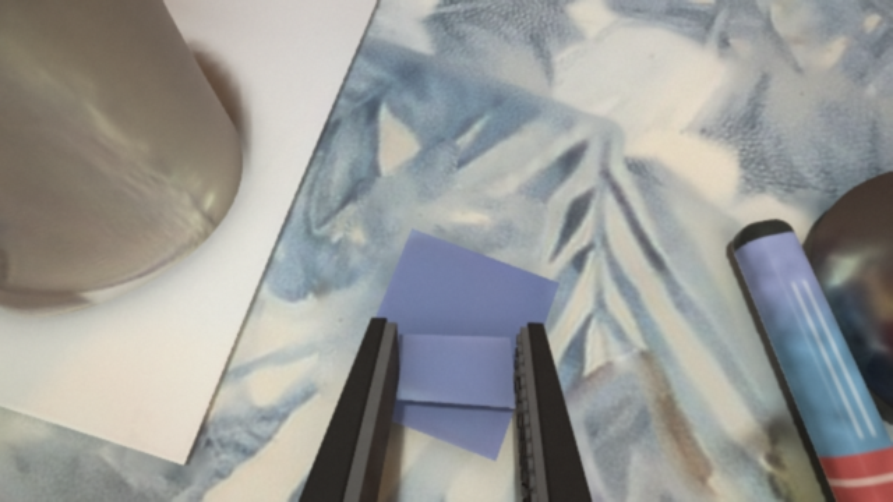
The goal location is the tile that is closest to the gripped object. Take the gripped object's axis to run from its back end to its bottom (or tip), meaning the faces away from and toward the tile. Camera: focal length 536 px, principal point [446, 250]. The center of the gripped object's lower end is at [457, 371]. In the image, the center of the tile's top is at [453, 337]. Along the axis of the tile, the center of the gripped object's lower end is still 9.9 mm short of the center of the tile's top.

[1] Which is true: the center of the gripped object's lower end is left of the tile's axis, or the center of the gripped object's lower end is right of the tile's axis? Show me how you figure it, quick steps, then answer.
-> Bottom at [457, 371], tile at [453, 337]
Gap along the axis ≈ 9.9 mm
Pushed straight on, it lands at [458, 375]
Its miss has a component of 4.0 px right
Scale that way ≈ 3.07 px/mm
Offset = 4.0 / 3.07 = 1.3 mm
=> Right
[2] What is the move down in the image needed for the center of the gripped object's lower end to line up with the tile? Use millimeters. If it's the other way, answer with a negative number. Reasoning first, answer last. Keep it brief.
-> Bottom at [457, 371], tile at [453, 337]
Gap along the axis ≈ 9.9 mm
Pushed straight on, it lands at [458, 375]
Its miss has a component of 38.4 px down in the image
Scale that way ≈ 3.08 px/mm
Offset = 38.4 / 3.08 = 12.5 mm
=> -12.5
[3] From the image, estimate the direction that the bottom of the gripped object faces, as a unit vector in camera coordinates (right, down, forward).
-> [0.04, 0.33, 0.94]
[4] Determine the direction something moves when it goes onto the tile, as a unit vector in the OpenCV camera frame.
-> [0.04, 0.35, 0.93]
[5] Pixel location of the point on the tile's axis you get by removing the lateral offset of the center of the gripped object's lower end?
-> [453, 330]
